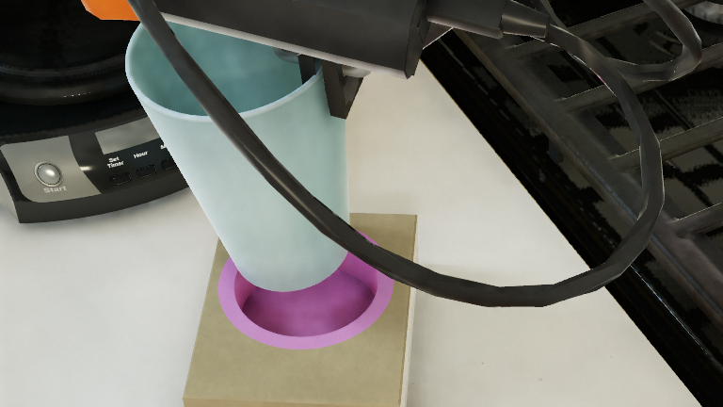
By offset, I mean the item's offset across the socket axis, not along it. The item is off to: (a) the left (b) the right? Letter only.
a
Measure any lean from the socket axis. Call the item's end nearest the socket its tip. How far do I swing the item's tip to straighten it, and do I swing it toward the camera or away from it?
3°, toward the camera
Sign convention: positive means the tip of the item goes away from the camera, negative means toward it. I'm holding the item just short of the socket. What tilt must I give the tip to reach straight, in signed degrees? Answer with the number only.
-3
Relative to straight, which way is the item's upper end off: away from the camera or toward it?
Its upper end is off toward the camera.
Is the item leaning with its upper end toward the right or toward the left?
Its upper end is leaning toward the left.
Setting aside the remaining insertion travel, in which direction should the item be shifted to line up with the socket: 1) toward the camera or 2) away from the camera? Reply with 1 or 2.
1
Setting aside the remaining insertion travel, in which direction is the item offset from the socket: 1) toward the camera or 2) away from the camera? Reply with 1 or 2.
2
